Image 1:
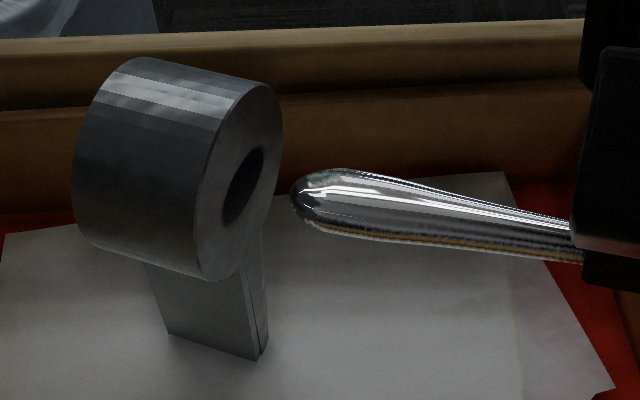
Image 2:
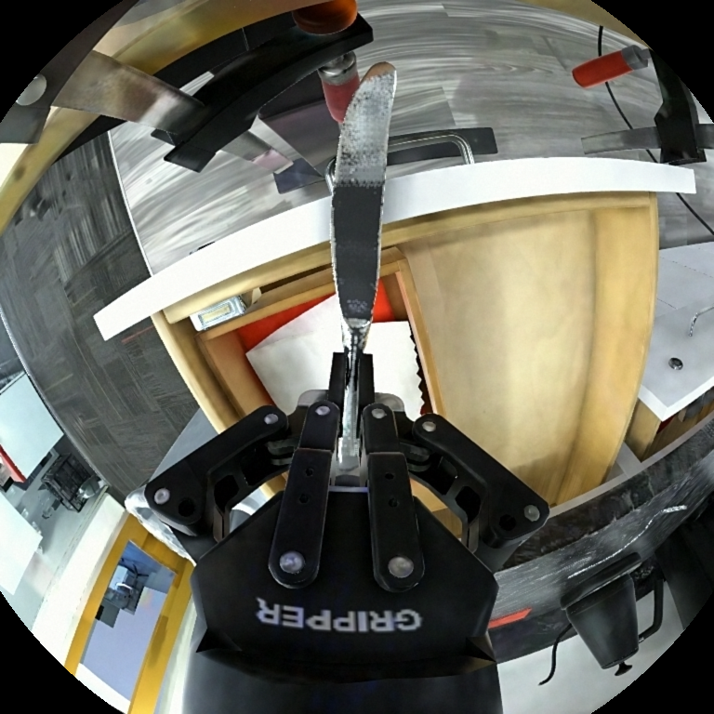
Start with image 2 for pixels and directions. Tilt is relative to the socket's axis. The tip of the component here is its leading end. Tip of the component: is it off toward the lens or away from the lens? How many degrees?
Away from the lens, 5.3°

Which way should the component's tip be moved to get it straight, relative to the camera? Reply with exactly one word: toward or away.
toward

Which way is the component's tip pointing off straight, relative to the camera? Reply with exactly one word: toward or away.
away

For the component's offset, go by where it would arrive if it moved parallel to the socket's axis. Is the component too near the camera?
No

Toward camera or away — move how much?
2.6 mm toward the camera.

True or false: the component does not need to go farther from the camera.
True

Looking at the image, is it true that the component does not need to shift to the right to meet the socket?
No
